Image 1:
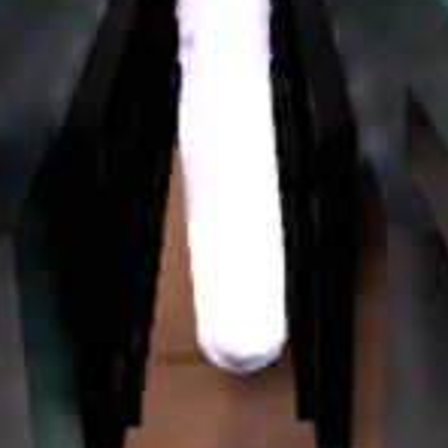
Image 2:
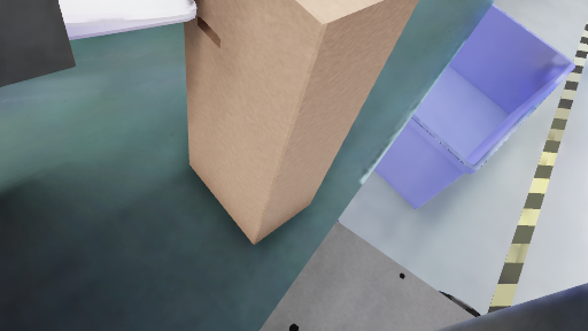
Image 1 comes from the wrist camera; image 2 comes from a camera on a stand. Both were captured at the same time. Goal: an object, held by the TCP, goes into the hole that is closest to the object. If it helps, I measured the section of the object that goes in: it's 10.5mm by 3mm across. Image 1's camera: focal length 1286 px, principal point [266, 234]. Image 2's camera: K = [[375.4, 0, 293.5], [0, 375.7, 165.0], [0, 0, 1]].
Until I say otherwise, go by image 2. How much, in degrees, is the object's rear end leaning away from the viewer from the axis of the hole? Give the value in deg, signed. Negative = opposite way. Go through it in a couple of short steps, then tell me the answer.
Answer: If it were straight, the object would be seen about 64° from end-on
It's seen about 57° from end-on
Its rear end leans 64 - 57 = 7° toward the viewer, so its leading end points away from the viewer
=> -7
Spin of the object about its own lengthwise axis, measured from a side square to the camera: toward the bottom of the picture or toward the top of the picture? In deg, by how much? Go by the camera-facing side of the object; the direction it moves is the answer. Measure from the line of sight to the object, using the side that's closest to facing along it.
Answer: Down, 33°
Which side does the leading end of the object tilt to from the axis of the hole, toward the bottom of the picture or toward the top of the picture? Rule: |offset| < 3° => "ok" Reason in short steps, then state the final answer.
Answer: Leading end at [192, 4]
30 mm back along its center line: [79, 15]
If it were straight, that would be at [83, 36]
The difference has a component of 21.0 px toward the top of the picture
At about 4.92 px/mm, that's 21.0 / 4.92 = 4.3 mm
Its rear end leans asin(4.3 / 30) = 8° that way, so its leading end points toward the bottom of the picture
=> Down
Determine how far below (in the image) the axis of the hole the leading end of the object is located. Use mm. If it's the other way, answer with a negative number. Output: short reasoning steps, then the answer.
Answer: Leading end at [192, 4], hole at [208, 31]
Gap along the axis ≈ 1.6 mm
Pushed straight in, it lands at [197, 2]
Its miss has a component of 30.5 px toward the top of the picture
Scale that way ≈ 3.88 px/mm
Offset = 30.5 / 3.88 = 7.9 mm
=> -7.9
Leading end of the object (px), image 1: [243, 365]
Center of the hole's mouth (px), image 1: [200, 357]
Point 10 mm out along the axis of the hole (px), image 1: [195, 285]
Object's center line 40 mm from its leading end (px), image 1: [224, 66]
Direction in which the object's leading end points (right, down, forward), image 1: [0.04, 0.84, 0.54]
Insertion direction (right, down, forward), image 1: [0.04, 0.93, 0.37]
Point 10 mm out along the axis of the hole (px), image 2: [177, 42]
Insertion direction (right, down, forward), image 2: [0.74, -0.47, 0.49]
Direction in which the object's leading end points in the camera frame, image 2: [0.68, -0.36, 0.64]
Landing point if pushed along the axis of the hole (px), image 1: [244, 376]
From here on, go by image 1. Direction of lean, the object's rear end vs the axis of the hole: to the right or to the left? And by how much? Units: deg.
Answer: Left, 1°
